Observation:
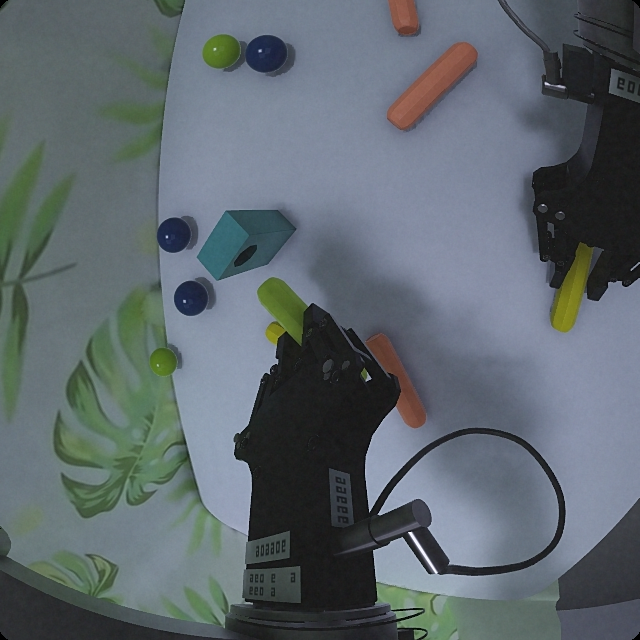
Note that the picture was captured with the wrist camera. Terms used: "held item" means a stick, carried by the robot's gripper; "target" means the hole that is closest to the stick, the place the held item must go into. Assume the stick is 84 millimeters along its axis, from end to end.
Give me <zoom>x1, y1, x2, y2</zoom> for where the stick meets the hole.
<zoom>190, 230, 330, 370</zoom>
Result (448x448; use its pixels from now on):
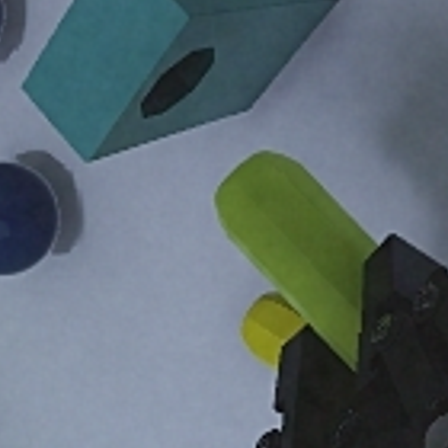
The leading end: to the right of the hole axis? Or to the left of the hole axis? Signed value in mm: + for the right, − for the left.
-3.5
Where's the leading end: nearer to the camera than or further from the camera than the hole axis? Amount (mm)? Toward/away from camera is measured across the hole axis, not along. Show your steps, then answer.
Leading end at (239,174), hole at (178,82)
Gap along the axis ≈ 25.7 mm
Pushed straight in, it lands at (154,82)
Its miss has a component of 15.7 px nearer to the camera
Scale that way ≈ 1.65 px/mm
Offset = 15.7 / 1.65 = 9.5 mm
Answer: 9.5 mm nearer
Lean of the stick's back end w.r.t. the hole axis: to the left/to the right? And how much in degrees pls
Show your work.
Leading end at (239,174)
30 mm back along its center line: (346,287)
If it were straight, that would be at (345,288)
The difference has a component of 1.6 px to the right
At about 5.29 px/mm, that's 1.6 / 5.29 = 0.3 mm
Its back end leans asin(0.3 / 30) = 1° that way, so its leading end points to the left
Answer: 1° right
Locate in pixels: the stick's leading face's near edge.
(232,168)
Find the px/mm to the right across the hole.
4.8
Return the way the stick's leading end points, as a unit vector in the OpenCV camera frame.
[-0.69, -0.72, 0.02]
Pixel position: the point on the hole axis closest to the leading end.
(259,170)
